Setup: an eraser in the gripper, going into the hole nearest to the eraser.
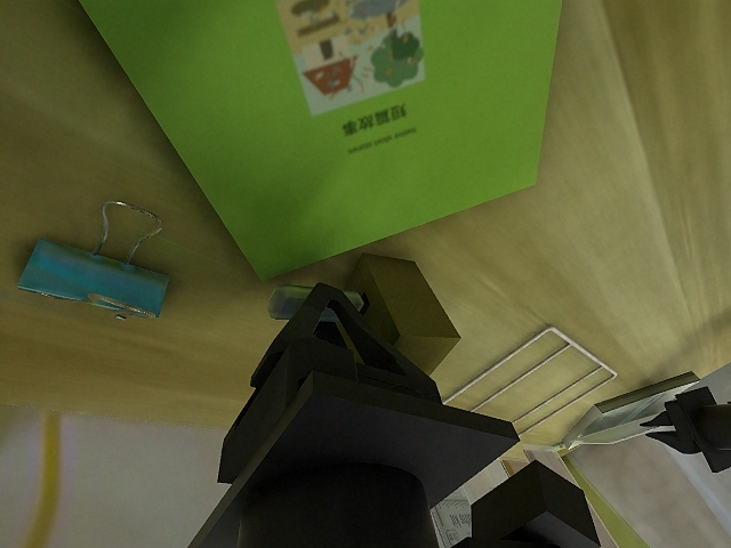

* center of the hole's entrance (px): [361, 308]
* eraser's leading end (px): [355, 307]
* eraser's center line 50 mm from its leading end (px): [274, 301]
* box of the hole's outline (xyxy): [352, 291, 370, 325]
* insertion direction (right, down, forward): [0.86, 0.12, 0.49]

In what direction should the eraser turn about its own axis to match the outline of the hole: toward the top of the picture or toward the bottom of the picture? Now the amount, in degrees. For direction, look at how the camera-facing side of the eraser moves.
down, 1°

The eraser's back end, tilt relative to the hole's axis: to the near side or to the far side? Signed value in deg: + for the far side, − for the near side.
-10

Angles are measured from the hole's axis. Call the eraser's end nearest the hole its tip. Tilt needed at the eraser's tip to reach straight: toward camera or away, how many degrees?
Toward, 10°

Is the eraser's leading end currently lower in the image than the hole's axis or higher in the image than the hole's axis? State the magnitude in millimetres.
higher, 0.2 mm

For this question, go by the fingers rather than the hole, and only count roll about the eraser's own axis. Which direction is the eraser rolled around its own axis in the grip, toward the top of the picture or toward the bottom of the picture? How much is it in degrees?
up, 1°
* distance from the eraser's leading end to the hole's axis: 1.5 mm
